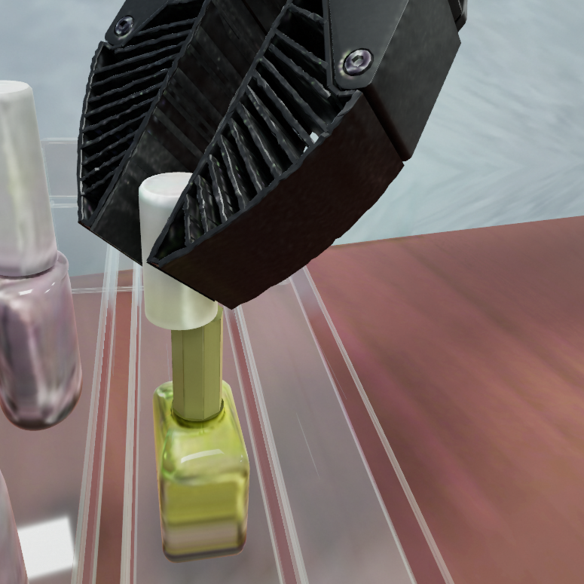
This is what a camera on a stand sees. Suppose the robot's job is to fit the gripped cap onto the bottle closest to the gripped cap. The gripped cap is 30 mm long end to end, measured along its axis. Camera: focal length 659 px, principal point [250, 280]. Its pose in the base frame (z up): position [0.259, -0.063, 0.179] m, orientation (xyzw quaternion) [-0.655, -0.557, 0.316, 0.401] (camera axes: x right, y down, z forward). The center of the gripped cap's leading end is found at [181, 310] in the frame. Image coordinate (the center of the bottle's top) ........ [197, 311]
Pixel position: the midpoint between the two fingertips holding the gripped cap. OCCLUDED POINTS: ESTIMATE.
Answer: [154, 270]

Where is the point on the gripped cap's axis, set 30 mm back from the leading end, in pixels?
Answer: [177, 184]

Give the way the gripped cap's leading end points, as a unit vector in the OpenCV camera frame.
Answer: [-0.02, 0.88, 0.48]

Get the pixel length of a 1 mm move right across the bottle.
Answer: 4.4

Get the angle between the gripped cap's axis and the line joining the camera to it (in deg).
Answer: 58.7°

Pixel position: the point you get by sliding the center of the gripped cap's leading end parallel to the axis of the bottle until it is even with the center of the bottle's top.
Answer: [181, 316]

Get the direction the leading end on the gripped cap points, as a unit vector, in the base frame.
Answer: [0.00, 0.01, -1.00]

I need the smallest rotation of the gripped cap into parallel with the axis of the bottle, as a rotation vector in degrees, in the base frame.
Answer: [-1, 0, 0]

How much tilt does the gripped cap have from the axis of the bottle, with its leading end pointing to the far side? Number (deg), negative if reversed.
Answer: 0.0

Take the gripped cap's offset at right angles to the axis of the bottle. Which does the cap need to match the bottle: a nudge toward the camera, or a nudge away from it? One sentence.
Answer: It needs a nudge away from the camera.

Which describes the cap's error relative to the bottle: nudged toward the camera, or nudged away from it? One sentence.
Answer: It's nudged toward the camera.

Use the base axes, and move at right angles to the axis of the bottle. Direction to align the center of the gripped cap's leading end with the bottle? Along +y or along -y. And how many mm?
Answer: +y, 4 mm

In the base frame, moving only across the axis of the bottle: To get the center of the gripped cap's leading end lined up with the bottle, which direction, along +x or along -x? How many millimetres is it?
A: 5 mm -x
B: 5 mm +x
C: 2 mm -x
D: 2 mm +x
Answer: C

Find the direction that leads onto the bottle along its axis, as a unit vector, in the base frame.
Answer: [0.00, 0.00, -1.00]

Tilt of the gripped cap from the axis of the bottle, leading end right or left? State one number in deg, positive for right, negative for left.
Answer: 0.5
